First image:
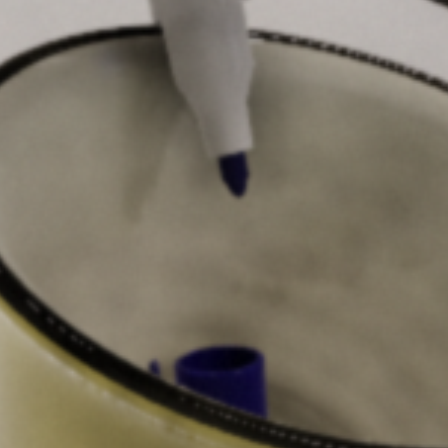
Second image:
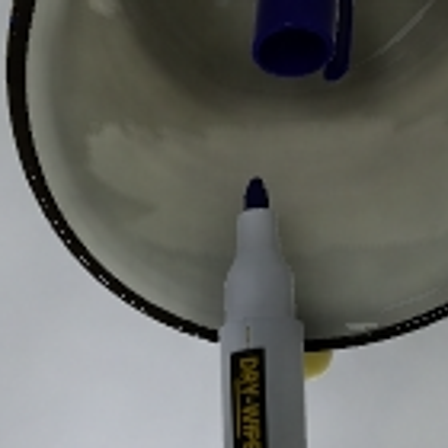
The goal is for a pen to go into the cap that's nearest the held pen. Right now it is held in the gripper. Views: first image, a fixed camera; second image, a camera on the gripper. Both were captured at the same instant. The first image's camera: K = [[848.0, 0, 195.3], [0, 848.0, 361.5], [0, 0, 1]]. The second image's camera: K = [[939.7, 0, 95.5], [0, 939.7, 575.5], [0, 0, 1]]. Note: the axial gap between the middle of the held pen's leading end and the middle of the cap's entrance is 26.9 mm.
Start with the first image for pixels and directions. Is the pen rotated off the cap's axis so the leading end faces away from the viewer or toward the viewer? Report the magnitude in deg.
Away, 2.1°
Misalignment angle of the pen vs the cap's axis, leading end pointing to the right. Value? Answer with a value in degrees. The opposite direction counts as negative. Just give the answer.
+7.4
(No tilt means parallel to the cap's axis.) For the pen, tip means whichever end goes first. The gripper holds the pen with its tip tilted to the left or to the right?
The tip is tilted to the right.
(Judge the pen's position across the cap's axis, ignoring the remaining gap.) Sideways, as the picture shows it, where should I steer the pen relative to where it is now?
Further left
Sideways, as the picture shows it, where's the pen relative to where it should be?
Too far right
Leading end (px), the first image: (239, 197)
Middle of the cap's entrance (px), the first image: (218, 359)
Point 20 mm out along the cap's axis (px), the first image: (208, 243)
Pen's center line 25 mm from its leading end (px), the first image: (206, 36)
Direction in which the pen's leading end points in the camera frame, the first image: [0.22, 0.92, 0.33]
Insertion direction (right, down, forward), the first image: [0.09, 0.95, 0.31]
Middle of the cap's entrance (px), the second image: (292, 52)
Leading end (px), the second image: (255, 177)
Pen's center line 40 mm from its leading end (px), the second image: (262, 390)
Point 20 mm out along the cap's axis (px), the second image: (283, 152)
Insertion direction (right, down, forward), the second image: [0.10, -0.99, 0.09]
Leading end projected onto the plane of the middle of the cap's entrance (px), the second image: (268, 40)
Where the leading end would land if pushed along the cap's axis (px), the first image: (251, 355)
